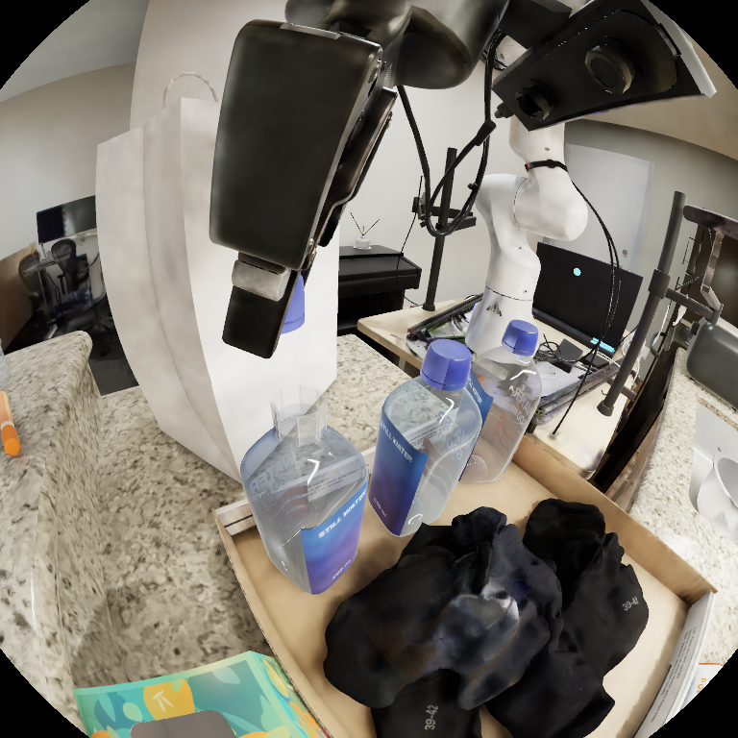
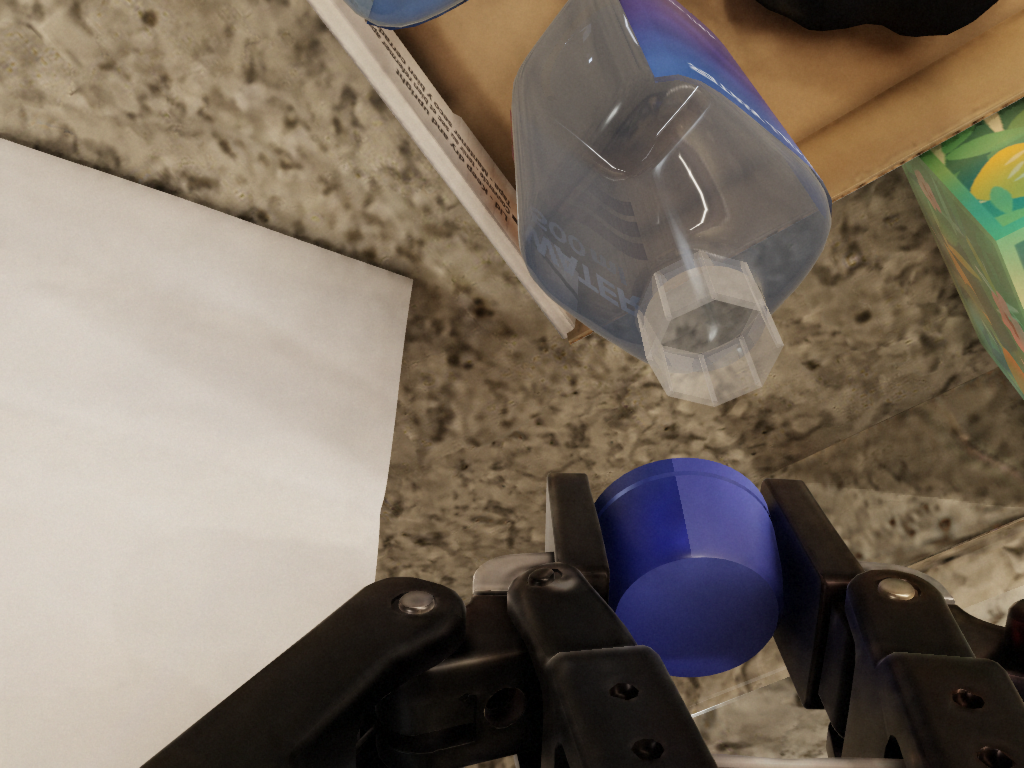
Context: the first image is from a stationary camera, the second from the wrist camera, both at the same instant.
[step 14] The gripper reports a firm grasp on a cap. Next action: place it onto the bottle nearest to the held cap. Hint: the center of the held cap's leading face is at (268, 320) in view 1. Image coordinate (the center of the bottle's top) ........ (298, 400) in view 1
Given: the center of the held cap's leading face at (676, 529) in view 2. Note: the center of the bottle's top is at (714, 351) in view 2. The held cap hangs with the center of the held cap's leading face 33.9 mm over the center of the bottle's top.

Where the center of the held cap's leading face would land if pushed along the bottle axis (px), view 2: (652, 411)
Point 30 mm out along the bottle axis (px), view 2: (746, 449)
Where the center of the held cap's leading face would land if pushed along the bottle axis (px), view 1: (273, 384)
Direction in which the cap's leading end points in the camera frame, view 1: [-0.16, 0.85, 0.51]

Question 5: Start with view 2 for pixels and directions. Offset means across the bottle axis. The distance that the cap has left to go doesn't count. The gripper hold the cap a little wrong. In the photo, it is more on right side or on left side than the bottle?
Left side

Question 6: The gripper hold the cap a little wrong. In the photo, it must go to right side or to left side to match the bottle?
Right side

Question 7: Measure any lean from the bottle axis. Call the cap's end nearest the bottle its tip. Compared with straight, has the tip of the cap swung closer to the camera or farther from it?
farther

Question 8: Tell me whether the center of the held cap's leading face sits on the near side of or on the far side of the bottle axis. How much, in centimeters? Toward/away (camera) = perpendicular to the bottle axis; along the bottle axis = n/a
Far side, 1.1 cm

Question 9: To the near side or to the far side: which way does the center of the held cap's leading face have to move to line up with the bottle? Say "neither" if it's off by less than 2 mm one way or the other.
Near side
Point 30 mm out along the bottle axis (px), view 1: (296, 341)

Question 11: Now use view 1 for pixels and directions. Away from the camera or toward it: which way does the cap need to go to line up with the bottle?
toward

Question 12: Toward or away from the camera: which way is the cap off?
Away from the camera

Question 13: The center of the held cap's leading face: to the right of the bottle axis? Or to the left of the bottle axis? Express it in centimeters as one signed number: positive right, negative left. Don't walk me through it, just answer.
-1.1

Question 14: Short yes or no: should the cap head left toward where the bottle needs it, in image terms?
No
